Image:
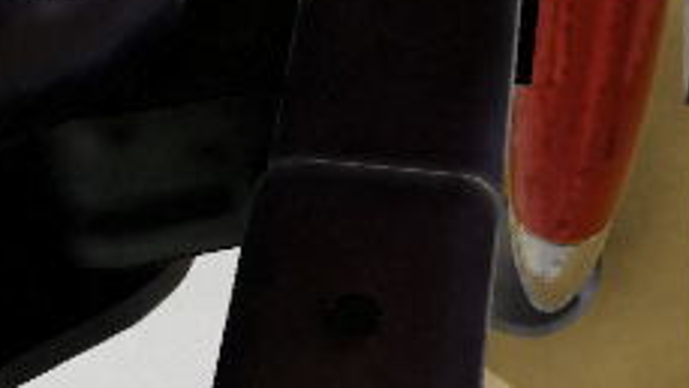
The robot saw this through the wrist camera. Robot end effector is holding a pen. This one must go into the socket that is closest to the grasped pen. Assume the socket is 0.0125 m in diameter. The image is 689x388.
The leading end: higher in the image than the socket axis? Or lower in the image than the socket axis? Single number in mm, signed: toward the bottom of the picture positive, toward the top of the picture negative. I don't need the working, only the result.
3.7

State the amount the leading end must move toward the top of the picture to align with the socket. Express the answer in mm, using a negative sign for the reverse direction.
3.7

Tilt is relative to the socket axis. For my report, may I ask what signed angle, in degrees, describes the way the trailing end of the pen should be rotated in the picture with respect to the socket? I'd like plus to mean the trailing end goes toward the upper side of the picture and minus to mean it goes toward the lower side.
-22°

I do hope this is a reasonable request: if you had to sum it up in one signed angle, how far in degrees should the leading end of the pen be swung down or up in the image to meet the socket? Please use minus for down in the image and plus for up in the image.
+22°

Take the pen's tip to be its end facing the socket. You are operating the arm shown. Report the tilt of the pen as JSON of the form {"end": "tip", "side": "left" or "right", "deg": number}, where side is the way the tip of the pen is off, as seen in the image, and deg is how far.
{"end": "tip", "side": "left", "deg": 4}

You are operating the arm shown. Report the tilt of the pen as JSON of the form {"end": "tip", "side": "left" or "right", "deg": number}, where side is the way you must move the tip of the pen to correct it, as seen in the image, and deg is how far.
{"end": "tip", "side": "right", "deg": 4}
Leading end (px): x=547, y=297
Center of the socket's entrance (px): x=529, y=264
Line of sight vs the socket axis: 15°
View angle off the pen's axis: 36°
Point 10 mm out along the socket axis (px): x=530, y=237

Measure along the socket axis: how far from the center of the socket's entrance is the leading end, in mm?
Can't tell exactly from nearly end-on: about 0 to 7 mm. A side view would settle it.
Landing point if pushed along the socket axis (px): x=547, y=301
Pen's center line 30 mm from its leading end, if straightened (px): x=556, y=211
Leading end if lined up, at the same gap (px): x=529, y=260
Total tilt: 22°
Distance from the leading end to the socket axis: 4.1 mm
